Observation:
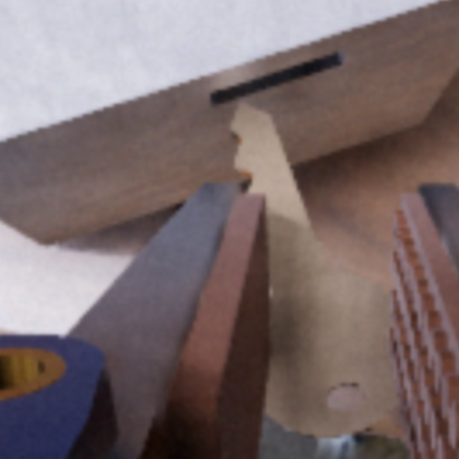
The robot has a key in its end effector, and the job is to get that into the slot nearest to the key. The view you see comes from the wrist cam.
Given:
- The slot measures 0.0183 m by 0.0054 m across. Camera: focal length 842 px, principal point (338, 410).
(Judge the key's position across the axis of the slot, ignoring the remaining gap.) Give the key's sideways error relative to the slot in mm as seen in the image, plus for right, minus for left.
-5.5 mm
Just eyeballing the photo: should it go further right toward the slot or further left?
It should go further right.
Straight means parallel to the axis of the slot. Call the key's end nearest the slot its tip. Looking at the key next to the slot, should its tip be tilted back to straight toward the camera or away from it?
Its tip should be tilted back toward the camera.
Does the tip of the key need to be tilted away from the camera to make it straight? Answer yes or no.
no
